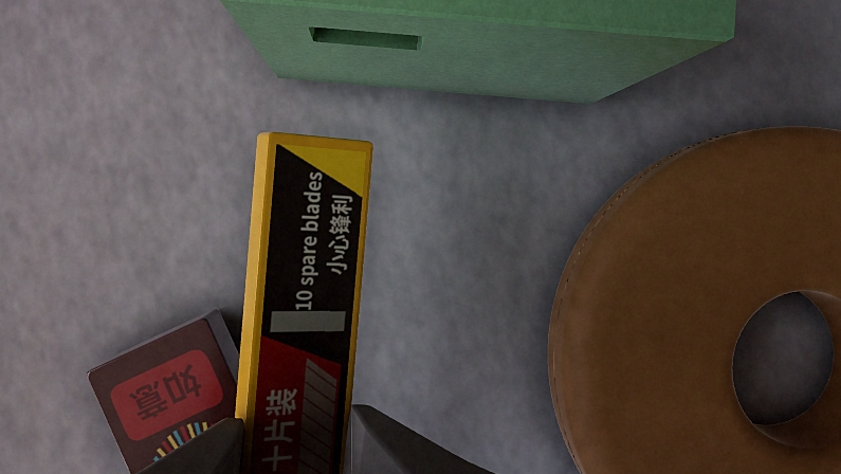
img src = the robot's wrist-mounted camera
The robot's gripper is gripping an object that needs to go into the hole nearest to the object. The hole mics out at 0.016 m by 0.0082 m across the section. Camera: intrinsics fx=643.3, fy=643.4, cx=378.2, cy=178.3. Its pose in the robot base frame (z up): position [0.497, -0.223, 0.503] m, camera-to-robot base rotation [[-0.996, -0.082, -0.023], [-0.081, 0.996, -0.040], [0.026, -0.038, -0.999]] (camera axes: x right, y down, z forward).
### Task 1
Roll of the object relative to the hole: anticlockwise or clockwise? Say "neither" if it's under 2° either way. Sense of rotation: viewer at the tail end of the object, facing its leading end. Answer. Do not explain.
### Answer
clockwise

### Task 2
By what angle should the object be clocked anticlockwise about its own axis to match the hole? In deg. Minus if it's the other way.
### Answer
22

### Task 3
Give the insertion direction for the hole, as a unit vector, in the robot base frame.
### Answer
[0.00, -1.00, 0.00]

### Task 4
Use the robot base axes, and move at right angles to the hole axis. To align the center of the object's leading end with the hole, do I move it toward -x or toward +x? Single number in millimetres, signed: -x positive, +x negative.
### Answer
6.0

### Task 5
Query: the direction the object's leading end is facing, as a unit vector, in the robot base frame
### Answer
[0.00, -1.00, 0.06]

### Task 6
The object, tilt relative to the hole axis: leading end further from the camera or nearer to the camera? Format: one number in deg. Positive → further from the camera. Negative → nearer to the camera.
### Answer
-4

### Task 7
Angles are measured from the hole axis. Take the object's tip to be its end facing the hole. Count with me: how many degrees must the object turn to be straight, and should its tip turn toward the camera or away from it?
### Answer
4 degrees, away from the camera.

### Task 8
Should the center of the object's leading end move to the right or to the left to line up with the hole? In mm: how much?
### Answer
6.0 mm right

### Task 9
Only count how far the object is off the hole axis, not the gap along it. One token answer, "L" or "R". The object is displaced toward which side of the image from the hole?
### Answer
L

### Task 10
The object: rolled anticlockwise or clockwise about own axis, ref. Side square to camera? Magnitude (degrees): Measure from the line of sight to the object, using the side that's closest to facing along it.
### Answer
16° clockwise

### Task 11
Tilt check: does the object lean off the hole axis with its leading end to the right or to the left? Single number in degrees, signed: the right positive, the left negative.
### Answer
0

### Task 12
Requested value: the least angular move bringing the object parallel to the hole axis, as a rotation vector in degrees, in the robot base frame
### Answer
[4, 0, 0]

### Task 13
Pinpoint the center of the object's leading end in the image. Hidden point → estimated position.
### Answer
(315, 136)

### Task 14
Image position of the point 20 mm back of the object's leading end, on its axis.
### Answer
(304, 278)

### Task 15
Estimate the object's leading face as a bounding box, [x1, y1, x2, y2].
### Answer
[257, 130, 375, 141]

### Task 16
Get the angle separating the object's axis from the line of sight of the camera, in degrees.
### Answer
88

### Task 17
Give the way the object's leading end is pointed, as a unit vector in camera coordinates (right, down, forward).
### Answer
[0.08, -1.00, -0.02]

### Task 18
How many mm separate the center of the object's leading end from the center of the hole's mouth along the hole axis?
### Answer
14.5 mm

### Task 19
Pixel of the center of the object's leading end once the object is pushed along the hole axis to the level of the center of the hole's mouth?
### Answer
(324, 34)

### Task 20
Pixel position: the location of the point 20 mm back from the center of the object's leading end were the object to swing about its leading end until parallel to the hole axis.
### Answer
(303, 279)
